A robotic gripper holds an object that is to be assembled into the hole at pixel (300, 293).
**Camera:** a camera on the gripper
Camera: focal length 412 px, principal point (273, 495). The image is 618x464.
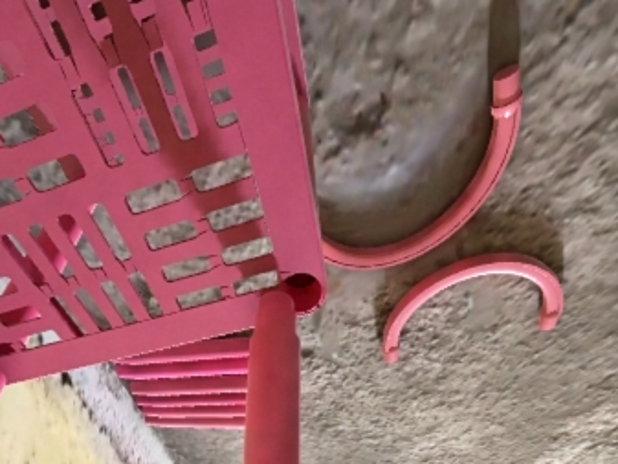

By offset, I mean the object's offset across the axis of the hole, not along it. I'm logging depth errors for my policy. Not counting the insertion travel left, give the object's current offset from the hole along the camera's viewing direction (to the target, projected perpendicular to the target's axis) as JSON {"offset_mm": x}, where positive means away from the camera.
{"offset_mm": 2.8}

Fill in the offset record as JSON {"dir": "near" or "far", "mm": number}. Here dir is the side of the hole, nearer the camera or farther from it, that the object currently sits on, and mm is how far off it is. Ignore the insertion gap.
{"dir": "far", "mm": 2.8}

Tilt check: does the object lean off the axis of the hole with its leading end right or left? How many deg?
1° right

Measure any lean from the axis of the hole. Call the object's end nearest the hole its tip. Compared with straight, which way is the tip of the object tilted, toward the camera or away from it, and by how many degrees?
Toward the camera, 11°

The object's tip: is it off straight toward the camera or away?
Toward, by 11°.

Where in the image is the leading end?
(276, 305)

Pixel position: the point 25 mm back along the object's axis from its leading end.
(275, 345)

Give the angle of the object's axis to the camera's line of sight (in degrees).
45

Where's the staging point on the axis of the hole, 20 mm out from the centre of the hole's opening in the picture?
(301, 318)

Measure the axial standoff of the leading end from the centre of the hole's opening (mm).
5.0

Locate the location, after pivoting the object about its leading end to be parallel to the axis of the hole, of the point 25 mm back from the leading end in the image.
(275, 337)

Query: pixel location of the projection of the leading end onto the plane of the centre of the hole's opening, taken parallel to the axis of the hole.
(276, 299)
